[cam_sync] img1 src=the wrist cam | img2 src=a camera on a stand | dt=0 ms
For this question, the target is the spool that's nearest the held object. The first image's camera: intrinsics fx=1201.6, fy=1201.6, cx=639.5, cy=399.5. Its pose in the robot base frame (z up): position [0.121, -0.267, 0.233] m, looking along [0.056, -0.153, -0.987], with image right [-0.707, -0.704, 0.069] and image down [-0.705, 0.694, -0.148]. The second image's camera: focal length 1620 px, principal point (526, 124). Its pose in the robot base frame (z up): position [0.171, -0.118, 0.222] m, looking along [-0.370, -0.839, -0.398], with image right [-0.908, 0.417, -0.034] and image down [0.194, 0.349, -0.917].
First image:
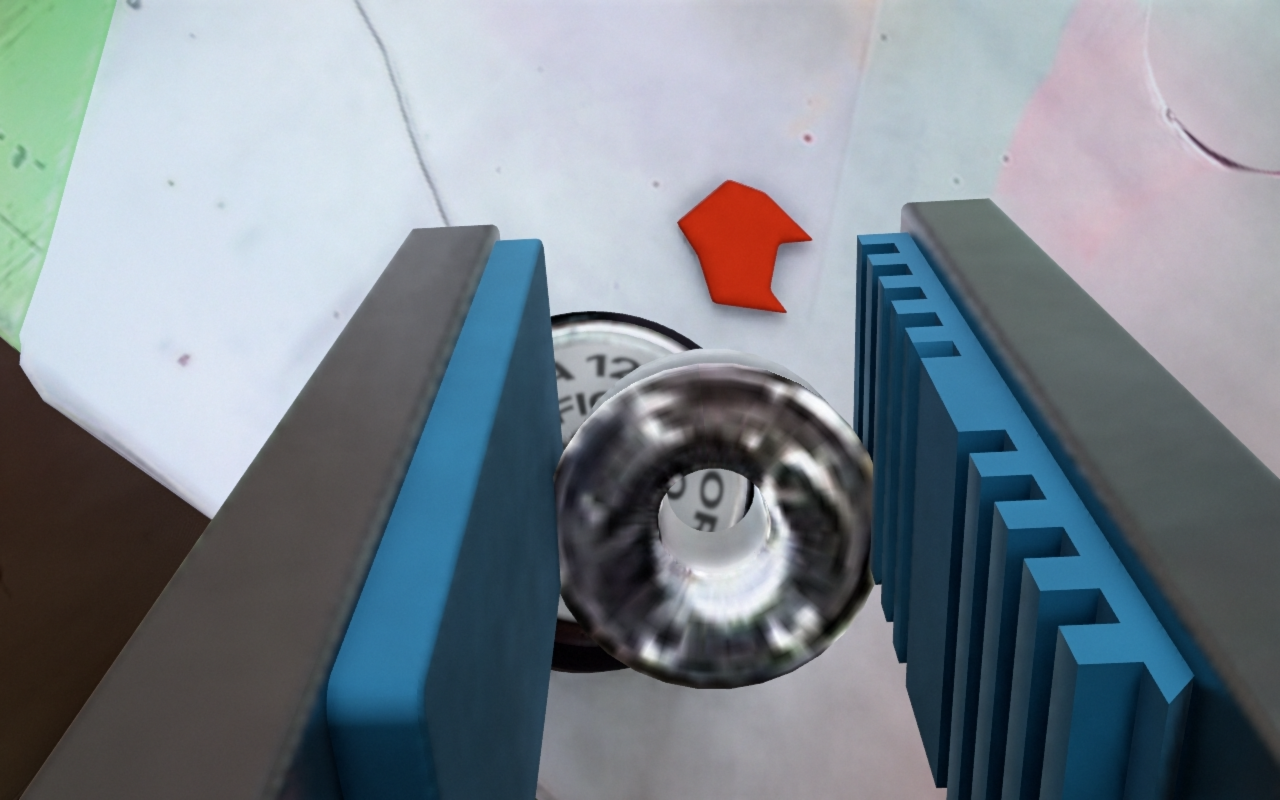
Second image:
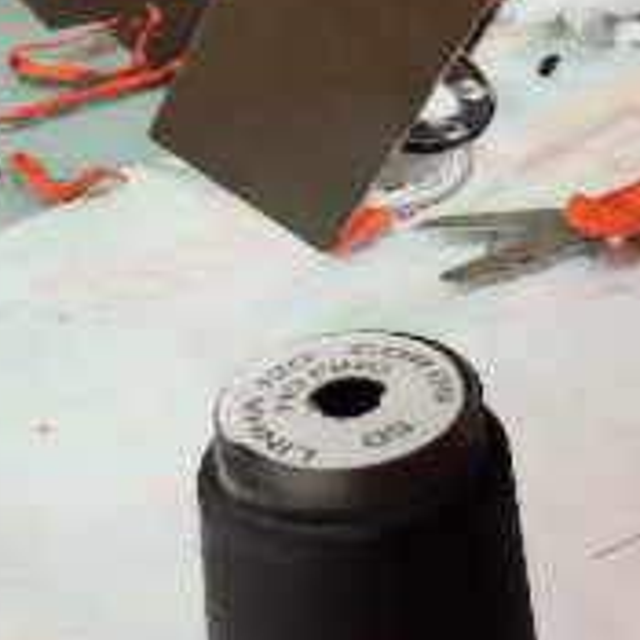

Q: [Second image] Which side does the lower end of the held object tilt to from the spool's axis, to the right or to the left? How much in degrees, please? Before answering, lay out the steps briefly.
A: Lower end at (382, 149)
10 mm back along its center line: (400, 79)
If it were straight, that would be at (375, 68)
The difference has a component of 23.6 px to the right
At about 9.05 px/mm, that's 23.6 / 9.05 = 2.6 mm
Its tail end leans asin(2.6 / 10) = 15° that way, so its lower end points to the left
Answer: Left, 15°
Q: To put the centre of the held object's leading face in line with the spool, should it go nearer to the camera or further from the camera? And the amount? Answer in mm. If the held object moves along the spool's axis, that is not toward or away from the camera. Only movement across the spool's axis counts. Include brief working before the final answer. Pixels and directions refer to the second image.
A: Lower end at (382, 149), spool at (348, 399)
Gap along the axis ≈ 29.6 mm
Pushed straight on, it lands at (398, 372)
Its miss has a component of 22.5 px further from the camera
Scale that way ≈ 4.52 px/mm
Offset = 22.5 / 4.52 = 5.0 mm
Answer: Nearer, 5.0 mm
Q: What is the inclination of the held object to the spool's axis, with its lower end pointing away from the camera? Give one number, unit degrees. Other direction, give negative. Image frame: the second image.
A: +15
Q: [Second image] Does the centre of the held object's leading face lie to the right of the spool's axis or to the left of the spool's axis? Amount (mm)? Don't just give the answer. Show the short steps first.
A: Lower end at (382, 149), spool at (348, 399)
Gap along the axis ≈ 29.6 mm
Pushed straight on, it lands at (398, 372)
Its miss has a component of 52.2 px to the right
Scale that way ≈ 8.42 px/mm
Offset = 52.2 / 8.42 = 6.2 mm
Answer: Right, 6.2 mm
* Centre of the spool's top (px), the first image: (596, 479)
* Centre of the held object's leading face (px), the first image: (710, 490)
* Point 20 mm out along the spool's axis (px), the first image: (605, 459)
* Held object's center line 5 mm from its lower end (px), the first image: (712, 510)
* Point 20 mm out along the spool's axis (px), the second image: (335, 249)
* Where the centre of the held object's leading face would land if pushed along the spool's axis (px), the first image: (671, 512)
